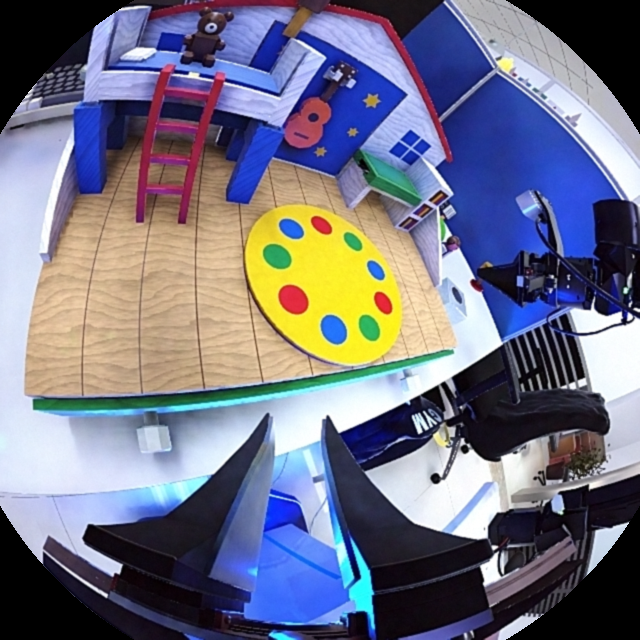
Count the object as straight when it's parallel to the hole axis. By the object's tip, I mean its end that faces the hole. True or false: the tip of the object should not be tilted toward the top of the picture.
False

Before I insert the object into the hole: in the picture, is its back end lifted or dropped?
Lifted

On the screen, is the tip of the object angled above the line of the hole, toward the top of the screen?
No

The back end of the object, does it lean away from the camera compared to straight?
No

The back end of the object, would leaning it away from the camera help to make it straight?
Yes
